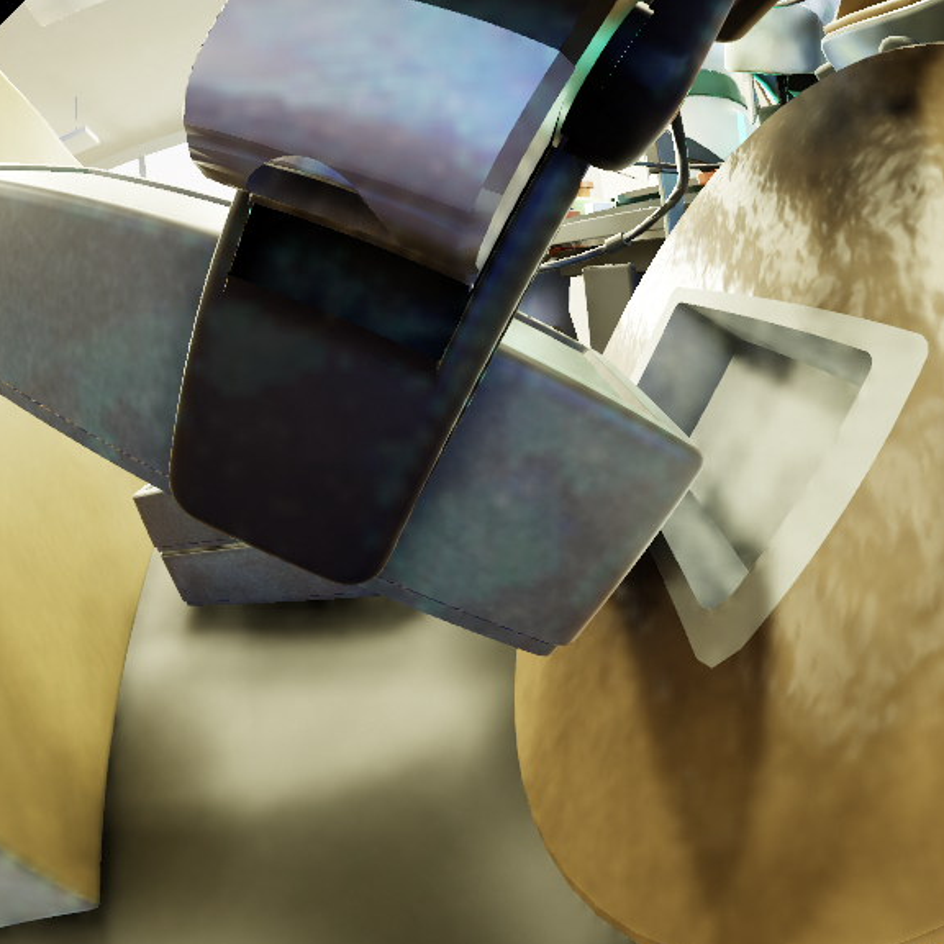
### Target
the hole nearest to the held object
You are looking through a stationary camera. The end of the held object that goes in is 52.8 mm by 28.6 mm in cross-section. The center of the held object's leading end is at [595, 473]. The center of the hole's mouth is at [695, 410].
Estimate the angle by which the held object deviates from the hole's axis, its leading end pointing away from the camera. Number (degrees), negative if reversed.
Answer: 1
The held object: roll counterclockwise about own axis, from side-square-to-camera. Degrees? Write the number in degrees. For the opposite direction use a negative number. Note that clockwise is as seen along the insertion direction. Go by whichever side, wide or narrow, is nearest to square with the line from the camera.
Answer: -17
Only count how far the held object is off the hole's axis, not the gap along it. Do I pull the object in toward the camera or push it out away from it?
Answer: Pull it in toward the camera, 6.0 mm.
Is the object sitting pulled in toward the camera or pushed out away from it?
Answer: Pushed out away from the camera, 6.0 mm.
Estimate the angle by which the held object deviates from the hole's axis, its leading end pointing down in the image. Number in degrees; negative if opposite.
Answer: 4
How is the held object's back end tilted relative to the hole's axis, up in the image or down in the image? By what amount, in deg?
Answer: up, 4°
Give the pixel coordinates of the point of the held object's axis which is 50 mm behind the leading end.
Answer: [277, 327]
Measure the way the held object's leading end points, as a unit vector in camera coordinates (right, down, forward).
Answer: [0.90, 0.40, 0.18]
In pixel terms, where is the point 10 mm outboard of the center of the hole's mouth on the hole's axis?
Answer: [633, 378]
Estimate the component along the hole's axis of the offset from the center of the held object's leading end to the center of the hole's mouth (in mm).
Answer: 7.5 mm
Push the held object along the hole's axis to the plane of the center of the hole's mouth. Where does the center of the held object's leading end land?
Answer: [638, 491]
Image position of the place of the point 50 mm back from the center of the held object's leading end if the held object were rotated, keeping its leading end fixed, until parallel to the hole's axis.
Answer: [271, 350]
